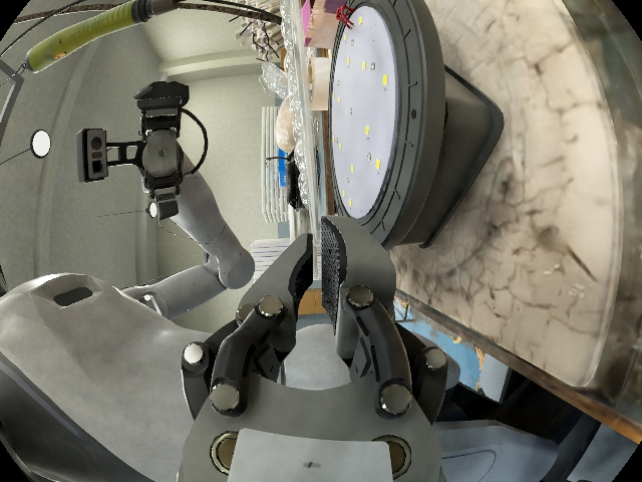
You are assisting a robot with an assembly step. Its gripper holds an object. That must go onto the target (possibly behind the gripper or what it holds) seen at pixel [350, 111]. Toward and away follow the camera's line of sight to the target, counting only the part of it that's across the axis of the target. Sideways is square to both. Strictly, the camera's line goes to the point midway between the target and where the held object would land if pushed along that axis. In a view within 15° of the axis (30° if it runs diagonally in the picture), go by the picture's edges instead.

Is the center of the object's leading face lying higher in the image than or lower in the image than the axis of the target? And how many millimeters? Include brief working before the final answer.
Leading end at (303, 99), target at (350, 111)
Gap along the axis ≈ 33.9 mm
Pushed straight on, it lands at (351, 100)
Its miss has a component of 11.2 px up in the image
Scale that way ≈ 1.36 px/mm
Offset = 11.2 / 1.36 = 8.2 mm
Answer: Higher, 8.2 mm
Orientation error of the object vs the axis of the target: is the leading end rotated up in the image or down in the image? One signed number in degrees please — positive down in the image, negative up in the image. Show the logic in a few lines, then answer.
Leading end at (303, 99)
10 mm back along its center line: (288, 100)
If it were straight, that would be at (288, 99)
The difference has a component of 1.4 px down in the image
At about 1.41 px/mm, that's 1.4 / 1.41 = 1.0 mm
Its back end leans asin(1.0 / 10) = 6° that way, so its leading end points up in the image
Answer: -6
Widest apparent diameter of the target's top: 213 px
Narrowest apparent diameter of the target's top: 62 px
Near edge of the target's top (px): (393, 118)
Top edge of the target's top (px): (352, 11)
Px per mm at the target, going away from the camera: 0.3
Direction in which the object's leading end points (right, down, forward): [0.99, -0.12, 0.03]
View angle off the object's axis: 89°
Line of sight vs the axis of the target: 76°
